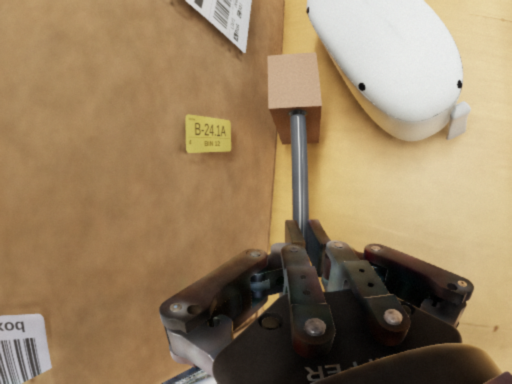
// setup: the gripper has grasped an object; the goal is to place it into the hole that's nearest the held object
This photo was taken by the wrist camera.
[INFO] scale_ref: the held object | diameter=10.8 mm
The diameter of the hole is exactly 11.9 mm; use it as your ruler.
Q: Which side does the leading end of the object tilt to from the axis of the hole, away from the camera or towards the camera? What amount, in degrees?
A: Towards, 2°
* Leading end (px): x=297, y=116
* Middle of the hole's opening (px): x=297, y=113
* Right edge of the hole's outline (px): x=306, y=113
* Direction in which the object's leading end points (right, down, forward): [-0.01, -1.00, 0.09]
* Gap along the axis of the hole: 2 mm
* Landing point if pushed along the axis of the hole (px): x=297, y=113
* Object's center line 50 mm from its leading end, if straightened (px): x=300, y=187
